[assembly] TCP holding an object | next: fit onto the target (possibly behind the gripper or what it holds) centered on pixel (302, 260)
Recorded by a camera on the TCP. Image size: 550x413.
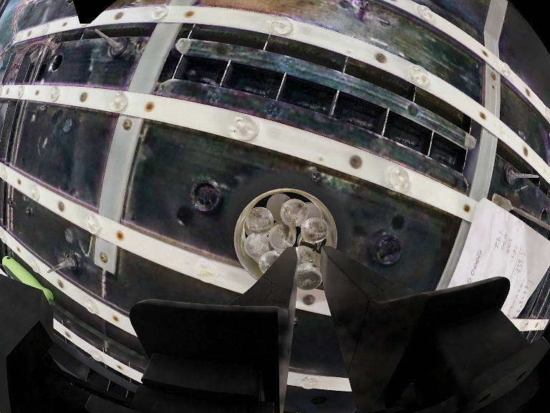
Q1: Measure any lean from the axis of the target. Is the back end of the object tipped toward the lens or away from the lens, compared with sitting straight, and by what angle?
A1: Away from the lens, 10°
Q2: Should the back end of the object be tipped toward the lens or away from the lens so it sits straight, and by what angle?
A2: Toward the lens, 10°
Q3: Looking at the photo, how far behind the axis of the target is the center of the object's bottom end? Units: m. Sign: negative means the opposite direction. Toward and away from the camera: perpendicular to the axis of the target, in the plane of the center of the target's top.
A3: 0.0003
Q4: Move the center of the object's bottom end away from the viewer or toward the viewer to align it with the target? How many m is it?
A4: Toward, 0.0003 m
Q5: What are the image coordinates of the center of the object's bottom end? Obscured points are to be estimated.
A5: (307, 275)
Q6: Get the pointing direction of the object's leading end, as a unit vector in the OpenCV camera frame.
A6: [0.03, -0.30, 0.95]
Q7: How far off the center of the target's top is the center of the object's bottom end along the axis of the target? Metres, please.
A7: 0.0218 m
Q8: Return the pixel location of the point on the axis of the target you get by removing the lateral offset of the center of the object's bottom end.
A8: (306, 275)
